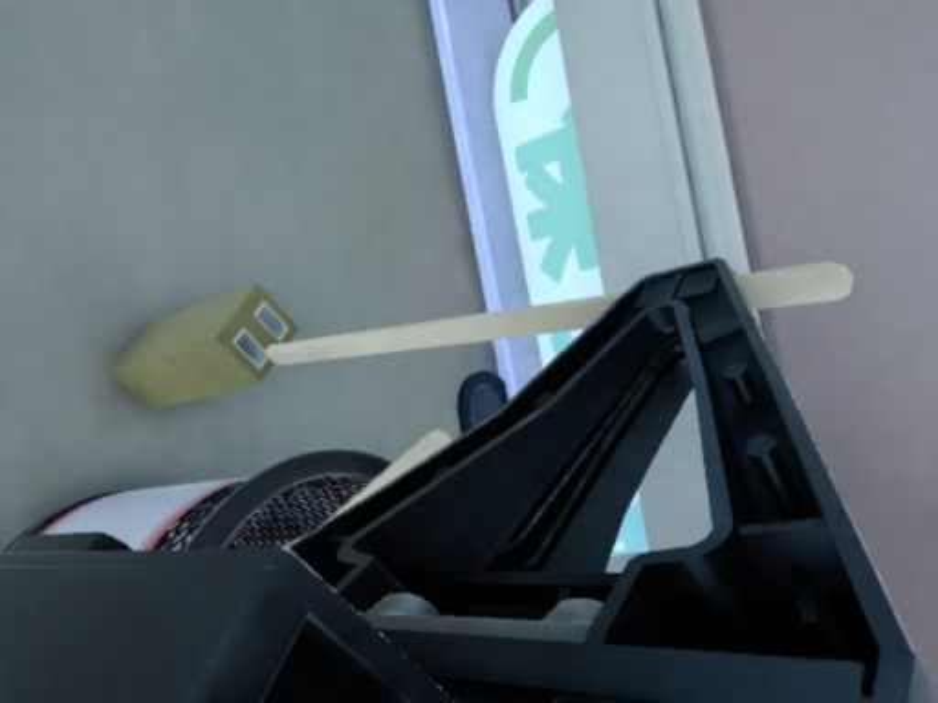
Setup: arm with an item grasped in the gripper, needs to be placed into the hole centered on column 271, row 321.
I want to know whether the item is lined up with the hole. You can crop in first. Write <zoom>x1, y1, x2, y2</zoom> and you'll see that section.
<zoom>210, 250, 400, 440</zoom>
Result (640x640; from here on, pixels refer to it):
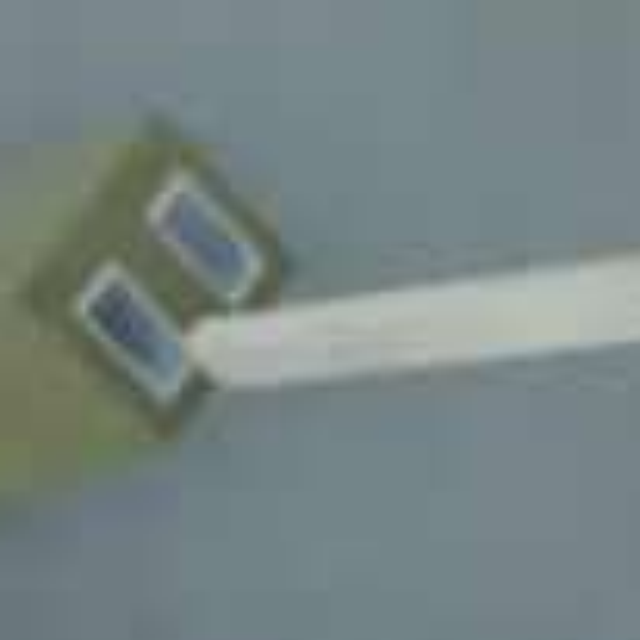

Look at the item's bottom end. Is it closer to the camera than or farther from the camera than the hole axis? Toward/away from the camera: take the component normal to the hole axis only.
closer

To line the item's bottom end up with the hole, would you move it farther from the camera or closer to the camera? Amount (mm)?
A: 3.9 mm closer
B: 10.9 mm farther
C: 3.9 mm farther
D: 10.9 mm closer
B

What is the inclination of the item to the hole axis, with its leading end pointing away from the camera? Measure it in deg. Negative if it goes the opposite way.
+6

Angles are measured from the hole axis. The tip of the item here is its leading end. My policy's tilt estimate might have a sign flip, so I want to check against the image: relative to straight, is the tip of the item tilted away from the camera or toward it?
The tip is tilted away from the camera.

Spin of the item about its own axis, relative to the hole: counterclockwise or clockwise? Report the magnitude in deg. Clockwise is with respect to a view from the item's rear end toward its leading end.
0°
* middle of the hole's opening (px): x=207, y=239
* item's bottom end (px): x=200, y=356
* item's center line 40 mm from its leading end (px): x=537, y=311
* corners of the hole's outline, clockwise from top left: x=185, y=182, x=255, y=259, x=228, y=296, x=157, y=219
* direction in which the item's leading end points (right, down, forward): [-0.72, 0.08, 0.68]
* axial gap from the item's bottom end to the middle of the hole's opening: 8.6 mm
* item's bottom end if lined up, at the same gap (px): x=275, y=218
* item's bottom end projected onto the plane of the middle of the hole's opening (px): x=131, y=374
